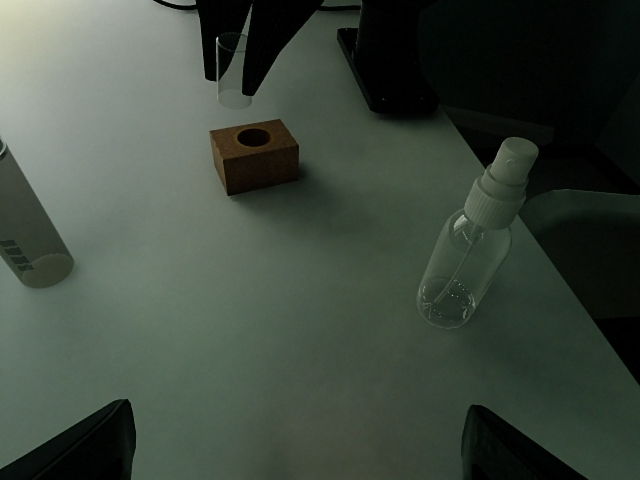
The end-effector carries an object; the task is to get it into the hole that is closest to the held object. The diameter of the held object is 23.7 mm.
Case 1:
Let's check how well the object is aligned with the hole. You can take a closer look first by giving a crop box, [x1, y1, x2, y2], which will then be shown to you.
[160, 10, 320, 170]
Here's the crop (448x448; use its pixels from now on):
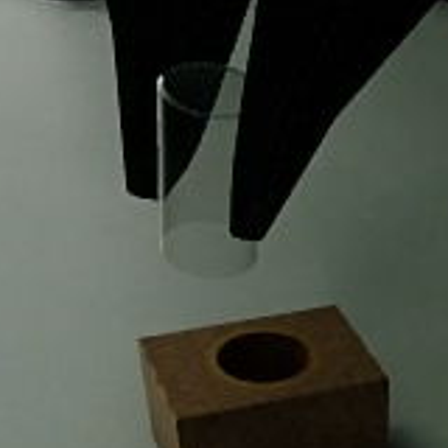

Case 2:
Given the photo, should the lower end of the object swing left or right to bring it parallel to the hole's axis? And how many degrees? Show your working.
Lower end at x=209, y=249
30 mm back along its center line: x=211, y=133
If it were straight, that would be at x=197, y=125
The difference has a component of 13.7 px right
At about 4.47 px/mm, that's 13.7 / 4.47 = 3.1 mm
Its upper end leans asin(3.1 / 30) = 6° that way, so its lower end points left
Answer: 6° right

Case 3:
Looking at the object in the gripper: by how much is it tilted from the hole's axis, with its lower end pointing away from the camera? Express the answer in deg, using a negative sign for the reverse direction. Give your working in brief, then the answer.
Lower end at x=209, y=249
30 mm back along its center line: x=211, y=133
If it were straight, that would be at x=197, y=125
The difference has a component of 6.4 px closer to the camera
At about 1.8 px/mm, that's 6.4 / 1.8 = 3.6 mm
Its upper end leans asin(3.6 / 30) = 7° that way, so its lower end points farther from the camera
Answer: 7

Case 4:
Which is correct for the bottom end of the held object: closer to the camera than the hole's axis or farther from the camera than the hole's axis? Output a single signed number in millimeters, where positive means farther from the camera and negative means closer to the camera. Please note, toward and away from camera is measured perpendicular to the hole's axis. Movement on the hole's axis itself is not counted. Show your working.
Lower end at x=209, y=249, hole at x=263, y=356
Gap along the axis ≈ 26.8 mm
Pushed straight in, it lands at x=218, y=345
Its miss has a component of 13.2 px farther from the camera
Scale that way ≈ 2.06 px/mm
Offset = 13.2 / 2.06 = 6.4 mm
Answer: 6.4

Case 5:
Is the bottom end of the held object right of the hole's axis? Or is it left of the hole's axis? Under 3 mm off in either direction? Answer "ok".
left

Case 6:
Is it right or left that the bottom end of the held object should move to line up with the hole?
right
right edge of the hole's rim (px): x=310, y=354
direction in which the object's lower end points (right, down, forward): [-0.18, 0.60, 0.78]
